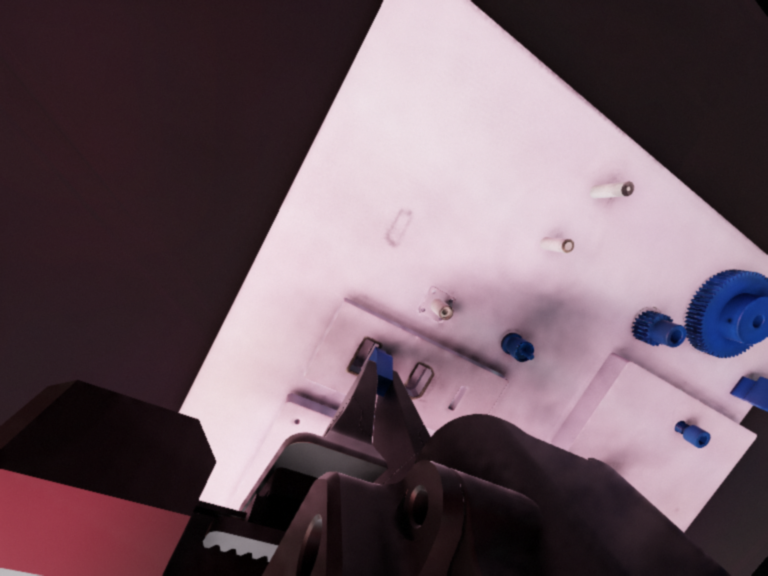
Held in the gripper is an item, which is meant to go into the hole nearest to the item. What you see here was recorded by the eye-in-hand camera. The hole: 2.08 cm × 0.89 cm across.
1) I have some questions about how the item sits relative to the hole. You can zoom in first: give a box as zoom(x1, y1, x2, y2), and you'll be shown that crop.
zoom(320, 310, 420, 410)
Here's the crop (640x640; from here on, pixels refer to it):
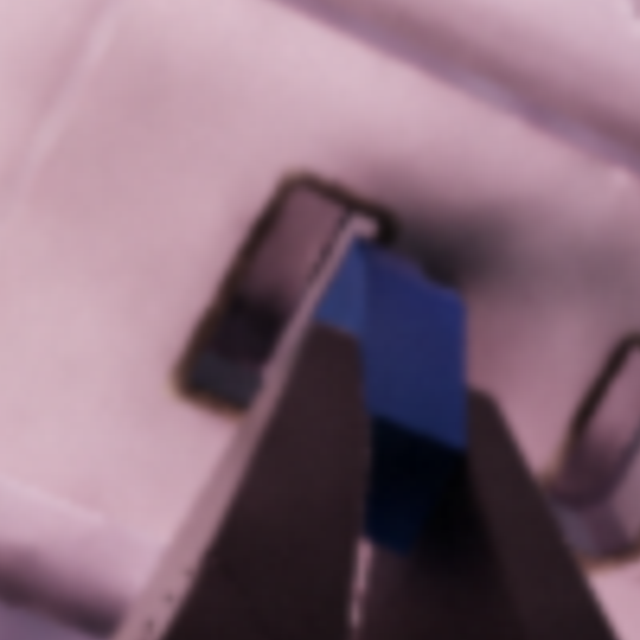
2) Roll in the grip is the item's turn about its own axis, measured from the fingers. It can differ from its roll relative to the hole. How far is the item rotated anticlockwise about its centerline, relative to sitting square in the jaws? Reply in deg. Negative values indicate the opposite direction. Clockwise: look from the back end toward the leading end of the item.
0
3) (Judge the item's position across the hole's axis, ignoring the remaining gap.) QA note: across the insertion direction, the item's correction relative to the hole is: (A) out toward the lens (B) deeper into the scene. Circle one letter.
A
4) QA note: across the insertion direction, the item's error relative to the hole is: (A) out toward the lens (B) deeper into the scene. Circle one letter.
B
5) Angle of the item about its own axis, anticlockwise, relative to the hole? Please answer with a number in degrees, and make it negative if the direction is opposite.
1
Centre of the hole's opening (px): (283, 303)
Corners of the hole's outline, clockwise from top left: (296, 183), (383, 224), (271, 421), (183, 383)
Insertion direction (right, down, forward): [-0.17, -0.22, 0.96]
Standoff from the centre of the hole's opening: 1 mm
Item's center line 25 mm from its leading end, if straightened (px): (382, 479)
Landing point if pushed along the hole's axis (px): (337, 331)
